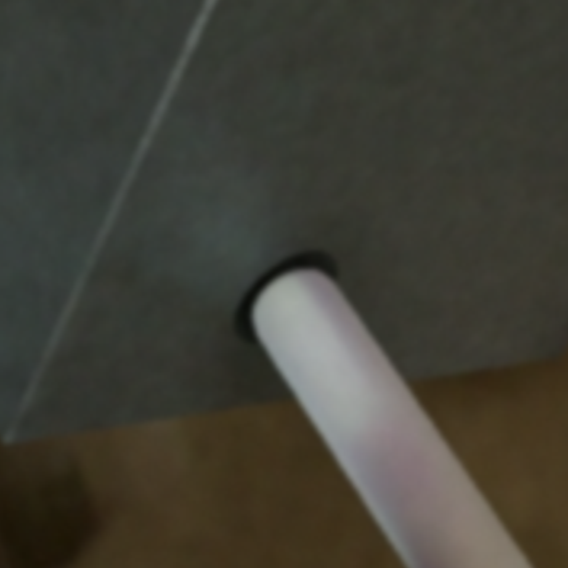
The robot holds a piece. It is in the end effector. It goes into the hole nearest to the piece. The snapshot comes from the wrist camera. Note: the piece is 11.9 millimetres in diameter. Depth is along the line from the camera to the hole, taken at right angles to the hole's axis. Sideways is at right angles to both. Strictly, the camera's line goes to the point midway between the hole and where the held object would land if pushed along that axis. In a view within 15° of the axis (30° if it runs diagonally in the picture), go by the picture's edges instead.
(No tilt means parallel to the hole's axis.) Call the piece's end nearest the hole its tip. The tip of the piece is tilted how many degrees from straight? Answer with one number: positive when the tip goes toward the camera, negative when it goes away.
-8.4°
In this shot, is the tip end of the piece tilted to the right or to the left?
It's tilted to the right.
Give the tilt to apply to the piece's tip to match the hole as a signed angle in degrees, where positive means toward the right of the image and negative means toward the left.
-4.1°
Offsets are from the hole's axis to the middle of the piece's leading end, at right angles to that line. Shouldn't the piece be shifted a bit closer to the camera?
No
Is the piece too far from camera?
No
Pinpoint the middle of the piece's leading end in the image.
(288, 298)
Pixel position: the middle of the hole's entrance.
(286, 298)
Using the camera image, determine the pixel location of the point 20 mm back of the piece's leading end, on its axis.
(359, 403)
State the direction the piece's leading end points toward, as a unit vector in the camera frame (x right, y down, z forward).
[-0.44, -0.65, 0.62]
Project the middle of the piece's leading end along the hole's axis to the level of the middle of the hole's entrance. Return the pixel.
(283, 291)
